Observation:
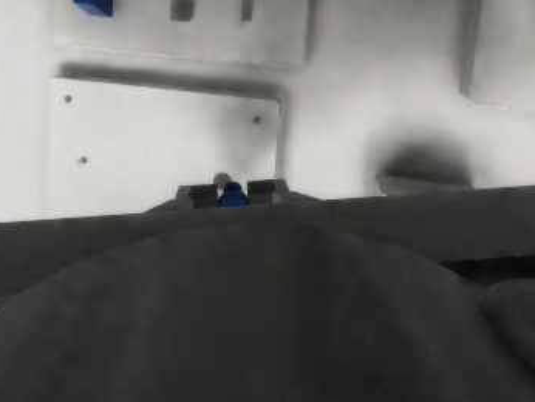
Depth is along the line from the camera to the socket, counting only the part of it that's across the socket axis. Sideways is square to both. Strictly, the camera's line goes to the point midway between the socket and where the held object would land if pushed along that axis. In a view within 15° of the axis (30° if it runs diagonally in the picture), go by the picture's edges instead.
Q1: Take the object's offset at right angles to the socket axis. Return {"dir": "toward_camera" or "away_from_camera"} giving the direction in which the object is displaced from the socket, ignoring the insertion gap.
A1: {"dir": "toward_camera"}
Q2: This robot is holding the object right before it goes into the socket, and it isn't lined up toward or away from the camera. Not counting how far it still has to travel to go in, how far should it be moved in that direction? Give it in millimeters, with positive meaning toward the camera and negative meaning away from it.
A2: -3.2 mm
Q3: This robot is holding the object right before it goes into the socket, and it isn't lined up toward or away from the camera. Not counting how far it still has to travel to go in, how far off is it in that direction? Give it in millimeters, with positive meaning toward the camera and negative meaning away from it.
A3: +3.2 mm
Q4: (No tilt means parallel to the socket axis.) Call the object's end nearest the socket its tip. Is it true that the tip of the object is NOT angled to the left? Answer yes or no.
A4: no
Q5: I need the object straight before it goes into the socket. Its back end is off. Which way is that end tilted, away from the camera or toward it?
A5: Toward the camera.
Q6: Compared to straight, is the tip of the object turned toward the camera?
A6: No
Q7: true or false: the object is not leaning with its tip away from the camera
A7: false
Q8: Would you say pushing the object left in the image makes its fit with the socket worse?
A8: No
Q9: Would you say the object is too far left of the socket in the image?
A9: No
